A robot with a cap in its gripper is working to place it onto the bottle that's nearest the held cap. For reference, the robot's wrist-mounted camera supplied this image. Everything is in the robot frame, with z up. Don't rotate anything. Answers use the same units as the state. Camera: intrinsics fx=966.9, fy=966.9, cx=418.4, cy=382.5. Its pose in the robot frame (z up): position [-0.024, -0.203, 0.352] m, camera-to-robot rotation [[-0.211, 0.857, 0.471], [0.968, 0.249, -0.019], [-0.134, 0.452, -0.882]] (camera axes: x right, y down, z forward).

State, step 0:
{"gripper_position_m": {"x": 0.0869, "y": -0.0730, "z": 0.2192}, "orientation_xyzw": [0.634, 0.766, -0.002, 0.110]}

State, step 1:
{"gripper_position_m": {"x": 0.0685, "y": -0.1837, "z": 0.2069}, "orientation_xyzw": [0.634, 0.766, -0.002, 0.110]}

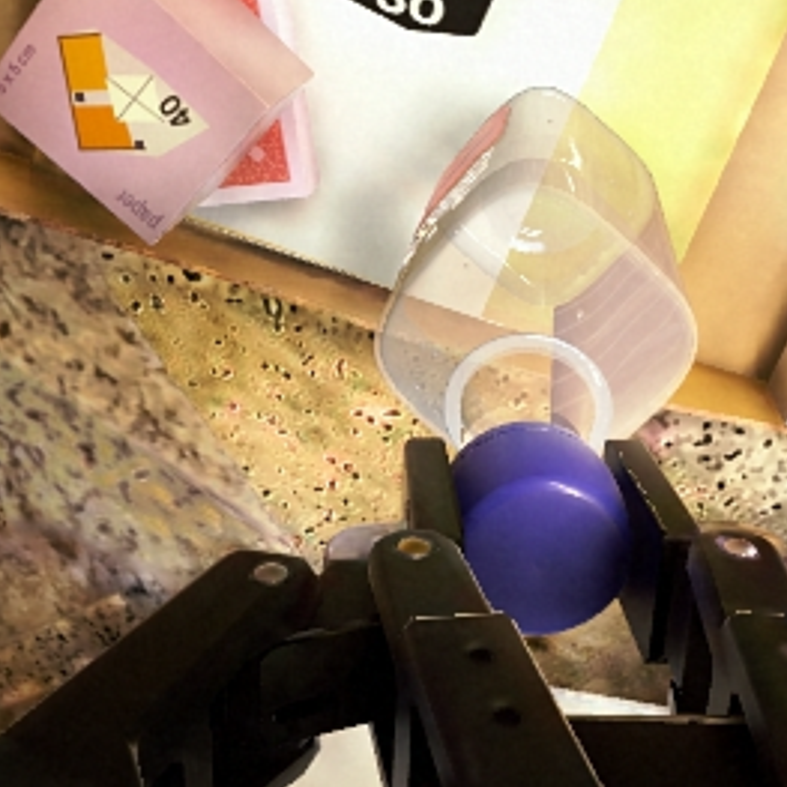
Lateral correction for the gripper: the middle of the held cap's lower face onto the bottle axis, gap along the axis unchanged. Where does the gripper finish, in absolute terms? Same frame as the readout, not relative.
{"x": 0.0669, "y": -0.1845, "z": 0.2069}
